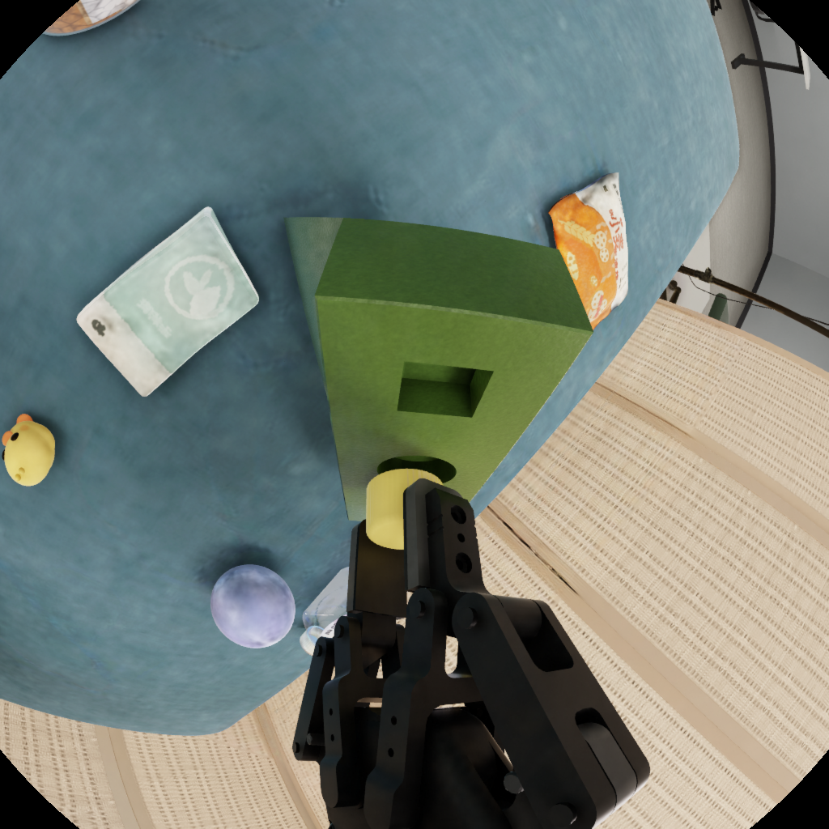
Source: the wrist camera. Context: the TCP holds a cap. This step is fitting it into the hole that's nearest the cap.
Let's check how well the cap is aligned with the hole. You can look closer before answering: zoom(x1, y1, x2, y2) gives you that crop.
zoom(320, 400, 500, 580)
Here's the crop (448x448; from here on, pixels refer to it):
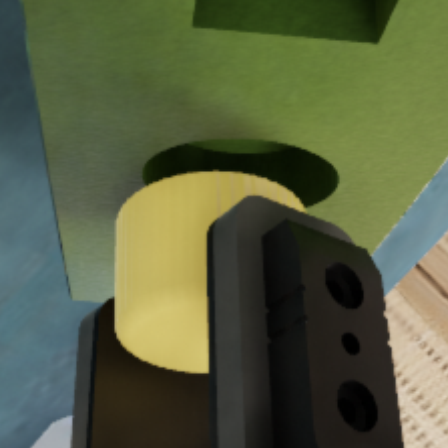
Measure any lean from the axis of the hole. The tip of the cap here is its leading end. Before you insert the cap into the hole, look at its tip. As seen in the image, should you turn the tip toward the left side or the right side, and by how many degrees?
The right side, 4 degrees
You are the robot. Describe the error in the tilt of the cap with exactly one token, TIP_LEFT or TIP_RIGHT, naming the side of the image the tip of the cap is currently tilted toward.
TIP_LEFT
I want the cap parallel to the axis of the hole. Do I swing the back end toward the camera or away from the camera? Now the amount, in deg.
Away, 12°
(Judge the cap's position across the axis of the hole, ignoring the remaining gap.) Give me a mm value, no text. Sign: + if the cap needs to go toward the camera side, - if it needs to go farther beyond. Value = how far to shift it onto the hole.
3.1
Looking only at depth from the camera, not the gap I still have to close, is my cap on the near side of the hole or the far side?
It's on the far side.
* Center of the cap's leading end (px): [211, 224]
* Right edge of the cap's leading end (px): [306, 221]
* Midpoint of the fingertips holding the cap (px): [211, 314]
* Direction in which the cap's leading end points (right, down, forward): [-0.05, -0.73, 0.69]
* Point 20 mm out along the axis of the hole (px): [236, 304]
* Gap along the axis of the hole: 6.2 mm
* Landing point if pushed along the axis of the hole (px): [213, 187]
